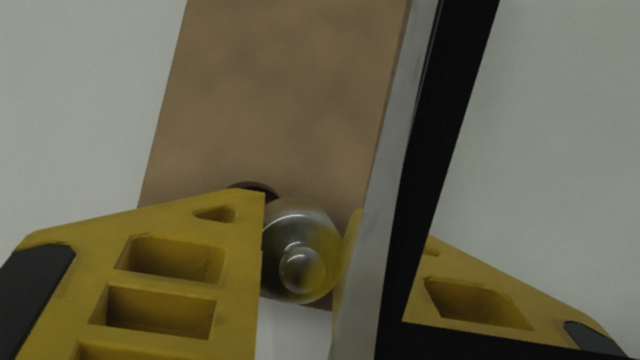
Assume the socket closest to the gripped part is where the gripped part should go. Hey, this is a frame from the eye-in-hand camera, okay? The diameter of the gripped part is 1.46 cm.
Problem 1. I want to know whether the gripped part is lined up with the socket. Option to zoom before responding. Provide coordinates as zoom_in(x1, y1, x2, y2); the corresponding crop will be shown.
zoom_in(160, 70, 440, 350)
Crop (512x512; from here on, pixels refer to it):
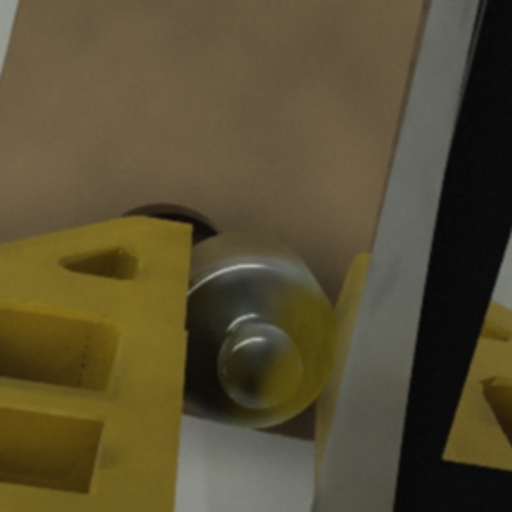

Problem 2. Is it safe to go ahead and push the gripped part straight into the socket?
No. Tilt the gripped part's rear end 5 degrees left and 13 degrees up in the image, pivoting on its leading end. Move the gripped part 7.5 mm left and 2.9 mm up in the image. Then push it straight in.

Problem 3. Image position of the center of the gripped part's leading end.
[238, 309]

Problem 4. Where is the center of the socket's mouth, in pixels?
[162, 280]

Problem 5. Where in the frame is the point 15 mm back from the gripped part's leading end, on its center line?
[253, 351]

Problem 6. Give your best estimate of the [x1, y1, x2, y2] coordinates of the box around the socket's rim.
[84, 204, 239, 358]

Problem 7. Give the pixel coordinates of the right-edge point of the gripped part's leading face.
[318, 307]

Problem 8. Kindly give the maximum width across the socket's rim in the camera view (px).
156

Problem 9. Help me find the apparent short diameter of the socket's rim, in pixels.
154

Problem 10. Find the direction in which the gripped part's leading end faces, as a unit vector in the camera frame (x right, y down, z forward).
[-0.12, -0.15, 0.98]

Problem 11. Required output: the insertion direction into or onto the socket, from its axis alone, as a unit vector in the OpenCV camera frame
[-0.04, 0.08, 1.00]

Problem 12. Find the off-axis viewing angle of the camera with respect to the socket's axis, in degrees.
3

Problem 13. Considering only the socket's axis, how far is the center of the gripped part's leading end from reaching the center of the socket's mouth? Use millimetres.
Can't tell exactly from nearly end-on: roughly 4 to 18 mm. A side view would settle it.

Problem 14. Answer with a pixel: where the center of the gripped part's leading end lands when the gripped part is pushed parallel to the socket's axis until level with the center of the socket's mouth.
[238, 309]

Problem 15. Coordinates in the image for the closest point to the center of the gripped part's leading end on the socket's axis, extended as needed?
[155, 277]

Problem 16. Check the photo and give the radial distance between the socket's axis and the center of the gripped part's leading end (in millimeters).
8.1
